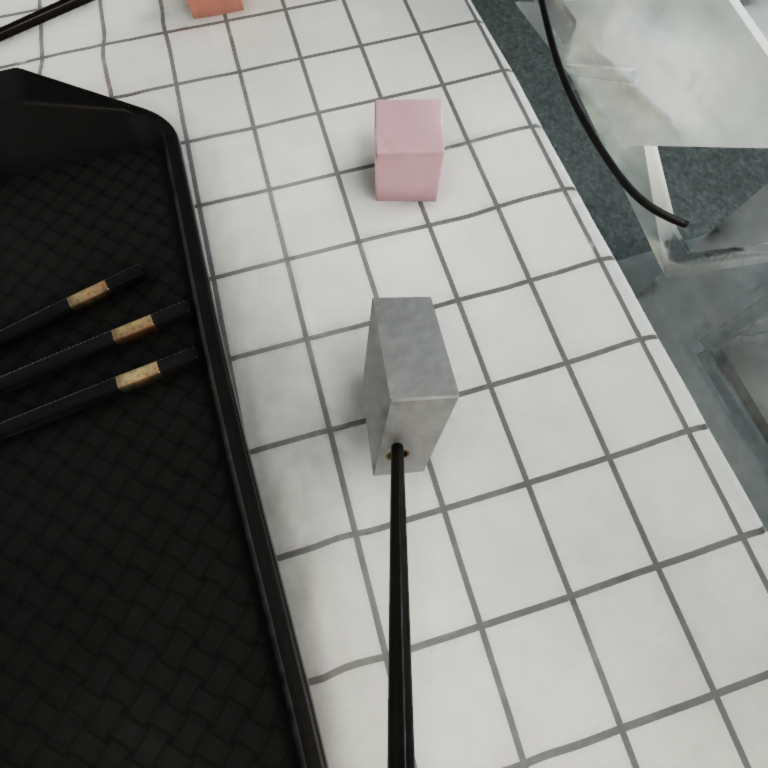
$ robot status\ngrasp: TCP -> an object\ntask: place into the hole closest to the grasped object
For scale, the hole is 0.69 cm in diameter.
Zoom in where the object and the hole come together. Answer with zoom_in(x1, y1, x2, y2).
zoom_in(340, 410, 460, 530)
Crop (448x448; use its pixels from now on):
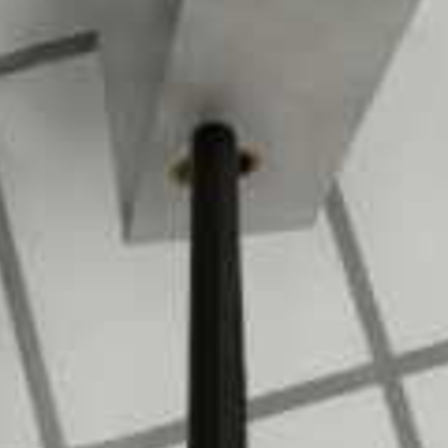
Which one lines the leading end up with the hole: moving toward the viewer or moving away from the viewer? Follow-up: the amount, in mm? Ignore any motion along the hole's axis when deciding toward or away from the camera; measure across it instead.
9 mm away
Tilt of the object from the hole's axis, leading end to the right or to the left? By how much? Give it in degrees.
8 degrees right
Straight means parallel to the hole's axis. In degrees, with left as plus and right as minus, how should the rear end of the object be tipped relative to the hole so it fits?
-8°
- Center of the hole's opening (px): [215, 168]
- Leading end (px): [213, 129]
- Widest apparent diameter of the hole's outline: 75 px
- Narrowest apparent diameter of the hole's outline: 31 px
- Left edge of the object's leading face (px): [190, 130]
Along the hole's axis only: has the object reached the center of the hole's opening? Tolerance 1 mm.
Yes
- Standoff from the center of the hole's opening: 0 mm
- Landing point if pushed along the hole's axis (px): [213, 125]
